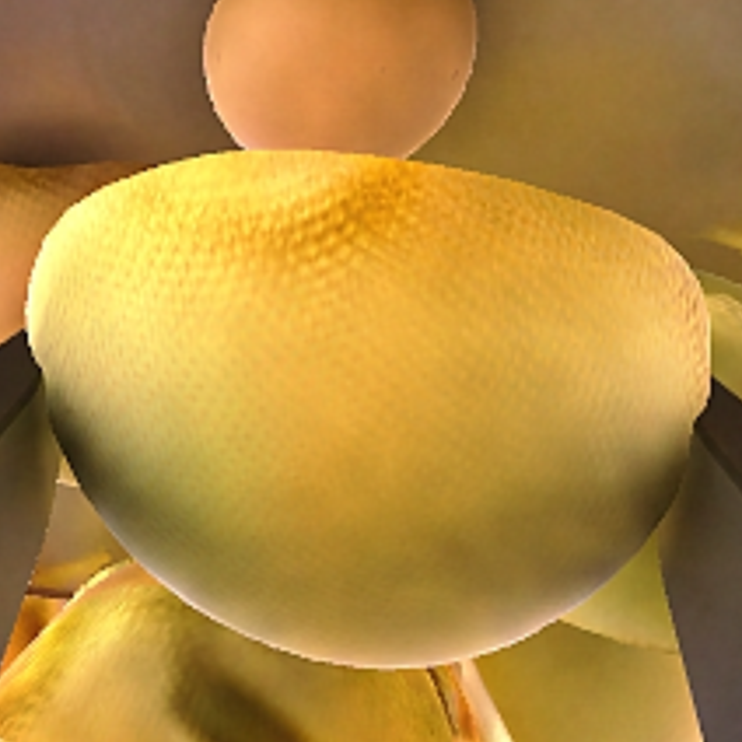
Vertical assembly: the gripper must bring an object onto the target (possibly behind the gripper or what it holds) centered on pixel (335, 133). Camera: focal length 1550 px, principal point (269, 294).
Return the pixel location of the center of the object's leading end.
(360, 331)
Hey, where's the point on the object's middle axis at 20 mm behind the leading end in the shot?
(353, 521)
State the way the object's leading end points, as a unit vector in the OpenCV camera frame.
[0.07, -0.83, 0.55]
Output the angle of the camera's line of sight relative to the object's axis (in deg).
58
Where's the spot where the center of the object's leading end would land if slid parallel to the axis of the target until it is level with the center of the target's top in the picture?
(366, 117)
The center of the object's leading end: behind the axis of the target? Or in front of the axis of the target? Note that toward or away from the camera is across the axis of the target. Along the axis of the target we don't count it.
In front
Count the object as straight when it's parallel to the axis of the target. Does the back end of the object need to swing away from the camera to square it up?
No
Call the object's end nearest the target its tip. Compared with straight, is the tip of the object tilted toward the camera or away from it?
The tip is tilted 4° toward the camera.
